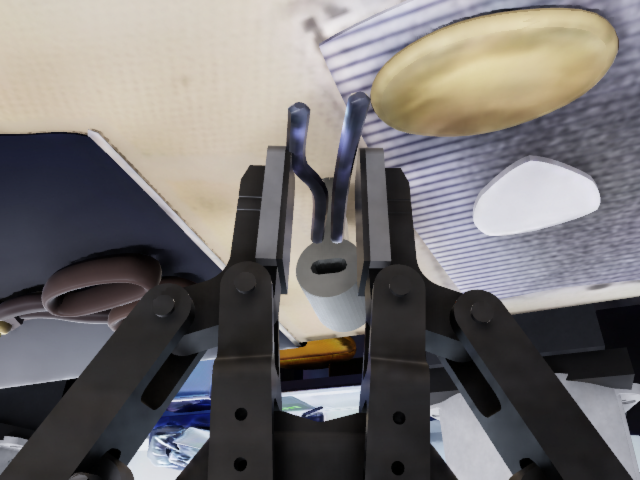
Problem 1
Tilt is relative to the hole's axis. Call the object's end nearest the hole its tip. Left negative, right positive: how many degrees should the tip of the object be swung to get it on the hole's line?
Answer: 13°

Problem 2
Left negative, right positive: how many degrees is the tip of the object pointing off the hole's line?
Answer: -13°

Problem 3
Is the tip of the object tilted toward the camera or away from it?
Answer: away

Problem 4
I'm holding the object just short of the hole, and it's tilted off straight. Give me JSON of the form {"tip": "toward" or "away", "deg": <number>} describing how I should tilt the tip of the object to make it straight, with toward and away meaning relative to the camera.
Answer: {"tip": "toward", "deg": 8}

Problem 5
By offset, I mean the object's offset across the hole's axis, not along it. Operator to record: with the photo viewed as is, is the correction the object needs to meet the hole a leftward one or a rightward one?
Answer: Leftward

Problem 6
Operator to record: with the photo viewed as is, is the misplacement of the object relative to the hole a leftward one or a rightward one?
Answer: Rightward

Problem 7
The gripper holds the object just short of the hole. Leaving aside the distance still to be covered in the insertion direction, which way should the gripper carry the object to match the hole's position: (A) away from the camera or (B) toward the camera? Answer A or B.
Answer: B
